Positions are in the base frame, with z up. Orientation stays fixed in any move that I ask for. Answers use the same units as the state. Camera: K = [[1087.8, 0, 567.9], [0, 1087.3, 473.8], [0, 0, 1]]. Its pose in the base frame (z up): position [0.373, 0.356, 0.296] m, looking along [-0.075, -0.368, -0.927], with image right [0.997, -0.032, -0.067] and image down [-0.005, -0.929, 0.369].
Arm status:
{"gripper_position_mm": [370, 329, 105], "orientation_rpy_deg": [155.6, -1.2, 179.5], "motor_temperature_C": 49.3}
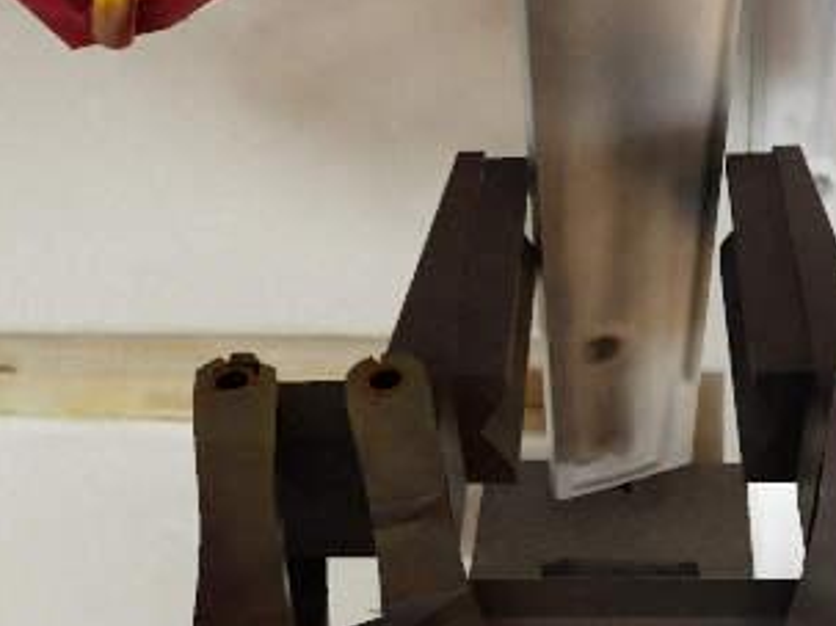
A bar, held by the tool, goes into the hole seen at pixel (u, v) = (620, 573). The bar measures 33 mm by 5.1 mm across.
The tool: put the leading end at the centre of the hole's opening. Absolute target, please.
[370, 309, 117]
